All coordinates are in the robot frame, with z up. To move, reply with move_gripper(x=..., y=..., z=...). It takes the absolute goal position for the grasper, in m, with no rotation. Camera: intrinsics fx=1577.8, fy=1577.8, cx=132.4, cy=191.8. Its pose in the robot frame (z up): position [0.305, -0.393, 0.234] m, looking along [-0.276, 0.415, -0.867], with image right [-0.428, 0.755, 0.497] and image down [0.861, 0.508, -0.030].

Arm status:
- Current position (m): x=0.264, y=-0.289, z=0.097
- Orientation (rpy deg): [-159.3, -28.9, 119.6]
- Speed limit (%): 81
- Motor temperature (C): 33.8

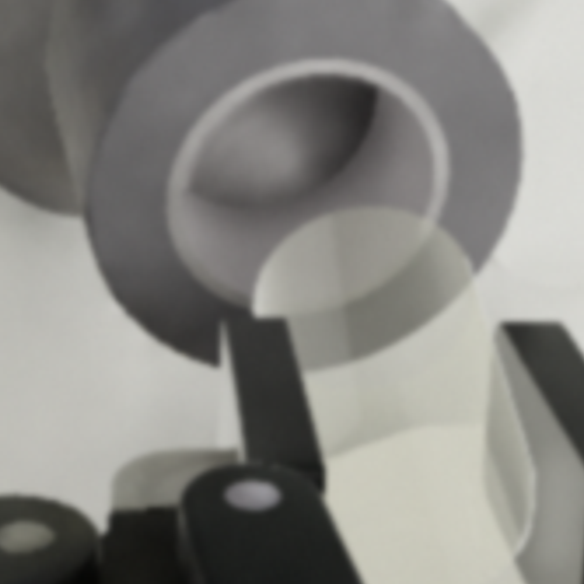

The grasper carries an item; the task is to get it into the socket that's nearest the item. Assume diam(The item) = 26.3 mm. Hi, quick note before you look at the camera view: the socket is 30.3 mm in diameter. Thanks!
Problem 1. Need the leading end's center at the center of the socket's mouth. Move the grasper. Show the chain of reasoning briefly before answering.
Now at x=0.264, y=-0.289, z=0.097
Move by x=-0.007, y=-0.014, z=0.001
x: 0.264 - 0.007 = 0.257
y: -0.289 - 0.014 = -0.303
z: 0.097 + 0.001 = 0.098
So: move_gripper(x=0.257, y=-0.303, z=0.098)
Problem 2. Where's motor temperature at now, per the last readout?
33.8 C
